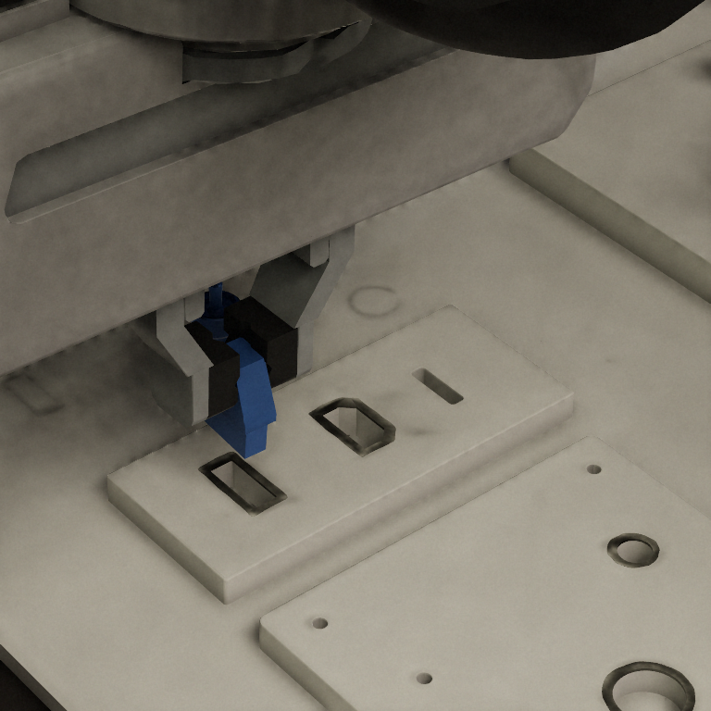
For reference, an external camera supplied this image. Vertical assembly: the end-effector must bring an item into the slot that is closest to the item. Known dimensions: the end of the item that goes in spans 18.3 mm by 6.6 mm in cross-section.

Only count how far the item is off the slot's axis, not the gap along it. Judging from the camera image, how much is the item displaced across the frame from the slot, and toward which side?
2.1 mm toward the left
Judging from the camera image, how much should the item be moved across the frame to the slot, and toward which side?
2.1 mm toward the right
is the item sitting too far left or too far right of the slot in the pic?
too far left
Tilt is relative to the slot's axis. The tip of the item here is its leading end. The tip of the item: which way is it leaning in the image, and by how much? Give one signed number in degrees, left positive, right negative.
3°
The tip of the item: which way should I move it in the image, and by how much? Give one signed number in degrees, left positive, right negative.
-3°
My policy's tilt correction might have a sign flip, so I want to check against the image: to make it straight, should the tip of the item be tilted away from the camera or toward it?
The tip should be tilted toward the camera.
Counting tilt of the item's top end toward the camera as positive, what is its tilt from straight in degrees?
2°
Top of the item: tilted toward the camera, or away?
Toward
